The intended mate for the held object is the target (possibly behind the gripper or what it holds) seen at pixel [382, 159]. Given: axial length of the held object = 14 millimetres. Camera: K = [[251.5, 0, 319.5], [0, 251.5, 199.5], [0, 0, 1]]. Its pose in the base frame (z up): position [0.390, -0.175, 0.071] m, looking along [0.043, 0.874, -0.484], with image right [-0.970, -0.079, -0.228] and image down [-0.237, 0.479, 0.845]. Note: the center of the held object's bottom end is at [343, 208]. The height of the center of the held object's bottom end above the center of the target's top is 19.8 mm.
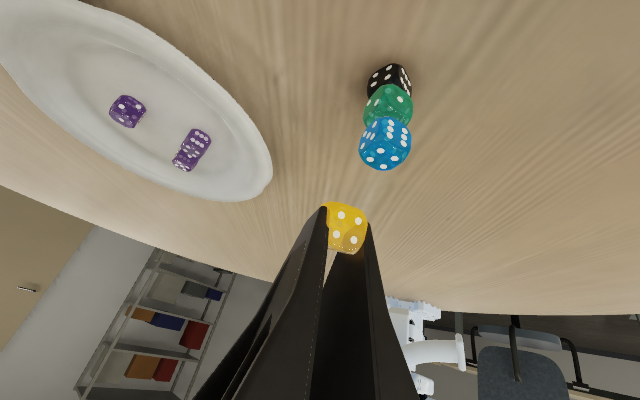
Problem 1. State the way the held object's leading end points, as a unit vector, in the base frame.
[-0.02, -0.27, -0.96]
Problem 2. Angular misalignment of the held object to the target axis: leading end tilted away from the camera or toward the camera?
Toward
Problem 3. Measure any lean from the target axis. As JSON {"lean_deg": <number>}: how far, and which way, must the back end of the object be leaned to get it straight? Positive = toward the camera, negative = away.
{"lean_deg": 15}
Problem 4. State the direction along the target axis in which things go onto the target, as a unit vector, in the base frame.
[0.00, 0.00, -1.00]
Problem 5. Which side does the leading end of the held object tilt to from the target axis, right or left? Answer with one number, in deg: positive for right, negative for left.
3
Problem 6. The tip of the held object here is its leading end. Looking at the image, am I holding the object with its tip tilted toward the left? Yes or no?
No
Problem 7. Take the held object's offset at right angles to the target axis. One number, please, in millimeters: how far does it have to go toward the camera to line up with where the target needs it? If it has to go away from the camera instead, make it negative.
+4.1 mm
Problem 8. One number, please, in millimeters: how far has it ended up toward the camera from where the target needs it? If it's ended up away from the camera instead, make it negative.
-4.1 mm
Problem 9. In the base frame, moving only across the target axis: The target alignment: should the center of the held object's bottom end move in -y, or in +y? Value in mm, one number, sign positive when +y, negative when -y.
-5.3
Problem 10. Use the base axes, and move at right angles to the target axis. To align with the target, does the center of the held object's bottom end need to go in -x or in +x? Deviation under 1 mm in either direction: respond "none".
-x
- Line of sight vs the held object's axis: 77 degrees
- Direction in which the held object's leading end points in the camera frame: [0.26, -0.94, 0.23]
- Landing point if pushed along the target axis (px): [353, 162]
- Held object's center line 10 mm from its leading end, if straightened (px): [337, 235]
